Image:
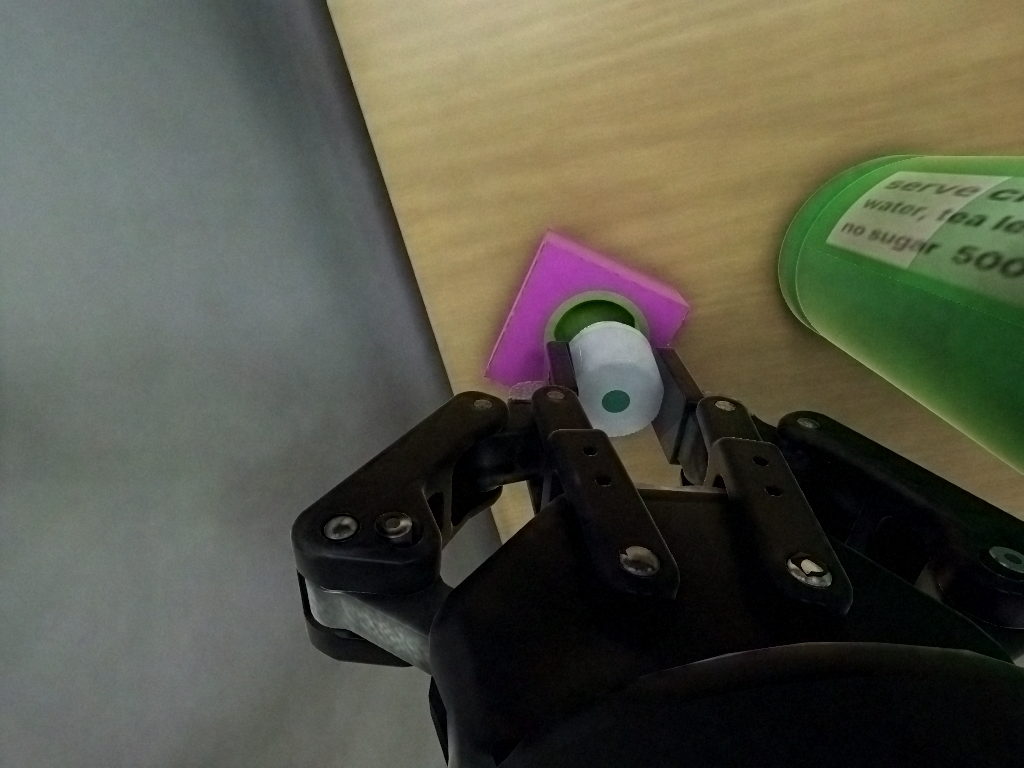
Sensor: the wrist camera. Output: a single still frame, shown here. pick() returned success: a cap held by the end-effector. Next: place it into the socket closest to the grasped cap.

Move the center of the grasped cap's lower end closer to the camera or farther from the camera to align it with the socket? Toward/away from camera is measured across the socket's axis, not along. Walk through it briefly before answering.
Leading end at (605, 353), socket at (596, 342)
Gap along the axis ≈ 5.7 mm
Pushed straight in, it lands at (604, 347)
Its miss has a component of 6.5 px farther from the camera
Scale that way ≈ 2.59 px/mm
Offset = 6.5 / 2.59 = 2.5 mm
Answer: Closer
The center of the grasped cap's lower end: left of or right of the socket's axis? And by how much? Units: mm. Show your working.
Leading end at (605, 353), socket at (596, 342)
Gap along the axis ≈ 5.7 mm
Pushed straight in, it lands at (604, 347)
Its miss has a component of 6.8 px right
Scale that way ≈ 2.8 px/mm
Offset = 6.8 / 2.8 = 2.4 mm
Answer: 2.4 mm right
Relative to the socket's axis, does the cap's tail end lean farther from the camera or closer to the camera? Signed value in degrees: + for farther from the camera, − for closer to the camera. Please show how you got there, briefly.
Leading end at (605, 353)
20 mm back along its center line: (612, 385)
If it were straight, that would be at (609, 375)
The difference has a component of 10.9 px farther from the camera
At about 2.86 px/mm, that's 10.9 / 2.86 = 3.8 mm
Its tail end leans asin(3.8 / 20) = 11° that way, so its leading end points closer to the camera
Answer: 11
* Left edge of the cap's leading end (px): (569, 360)
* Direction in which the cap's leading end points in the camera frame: [0.04, -0.57, 0.82]
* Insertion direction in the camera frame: [0.10, -0.41, 0.91]
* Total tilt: 11°
